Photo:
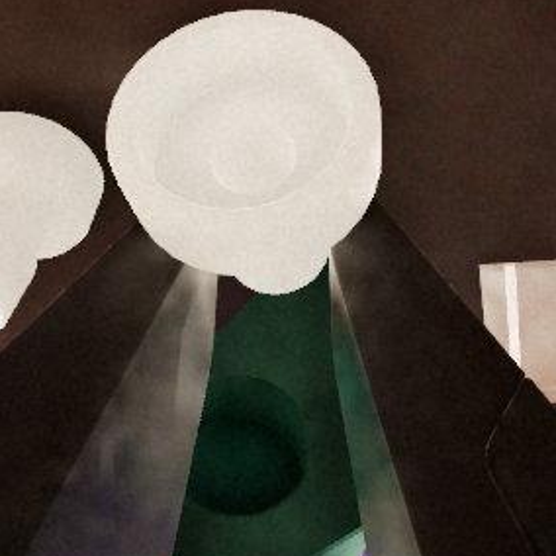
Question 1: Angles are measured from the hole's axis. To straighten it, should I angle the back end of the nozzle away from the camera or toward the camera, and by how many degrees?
Away from the camera, 14.7 degrees
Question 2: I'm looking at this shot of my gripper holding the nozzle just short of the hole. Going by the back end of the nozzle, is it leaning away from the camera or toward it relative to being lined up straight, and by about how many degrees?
Toward the camera, 14.7°
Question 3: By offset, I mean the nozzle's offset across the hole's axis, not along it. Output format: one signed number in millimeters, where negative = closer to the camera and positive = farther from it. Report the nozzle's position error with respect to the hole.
8.1
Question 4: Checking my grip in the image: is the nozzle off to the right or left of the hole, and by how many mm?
Right, 3.2 mm
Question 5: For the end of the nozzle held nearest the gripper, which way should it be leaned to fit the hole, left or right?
right
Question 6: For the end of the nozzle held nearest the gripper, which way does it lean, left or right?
left
